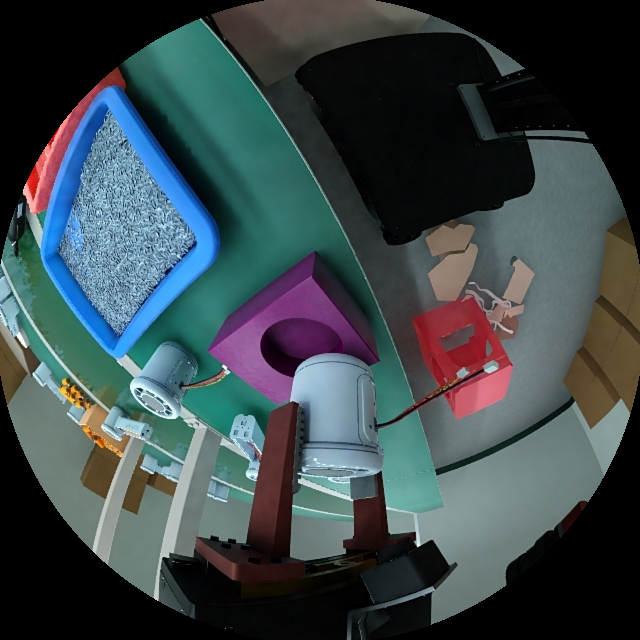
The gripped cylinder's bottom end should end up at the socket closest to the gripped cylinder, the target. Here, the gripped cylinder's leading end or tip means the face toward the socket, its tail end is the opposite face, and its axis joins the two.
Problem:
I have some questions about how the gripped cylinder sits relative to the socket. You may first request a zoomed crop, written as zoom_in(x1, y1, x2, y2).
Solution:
zoom_in(210, 290, 500, 580)
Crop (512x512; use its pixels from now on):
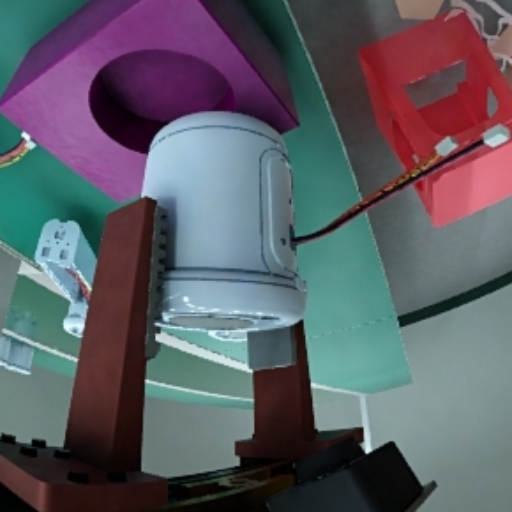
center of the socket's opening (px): (161, 109)

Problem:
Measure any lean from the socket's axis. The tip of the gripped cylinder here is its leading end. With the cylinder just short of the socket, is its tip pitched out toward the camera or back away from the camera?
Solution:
Out toward the camera
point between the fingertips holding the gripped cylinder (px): (211, 244)

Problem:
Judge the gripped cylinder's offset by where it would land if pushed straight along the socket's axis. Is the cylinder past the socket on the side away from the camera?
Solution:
Yes

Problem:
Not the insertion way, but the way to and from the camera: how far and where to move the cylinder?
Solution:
15.0 mm closer to the camera
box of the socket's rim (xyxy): [88, 49, 236, 156]
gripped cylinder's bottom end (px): (218, 148)
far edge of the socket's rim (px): (162, 156)
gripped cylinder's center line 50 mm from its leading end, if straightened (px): (221, 274)

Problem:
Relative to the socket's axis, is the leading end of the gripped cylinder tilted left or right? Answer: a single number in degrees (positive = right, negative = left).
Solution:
+2.0
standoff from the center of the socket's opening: 4.1 mm
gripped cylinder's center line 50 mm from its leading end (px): (213, 281)
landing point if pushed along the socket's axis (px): (218, 140)
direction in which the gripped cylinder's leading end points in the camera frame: [0.07, -0.69, 0.72]
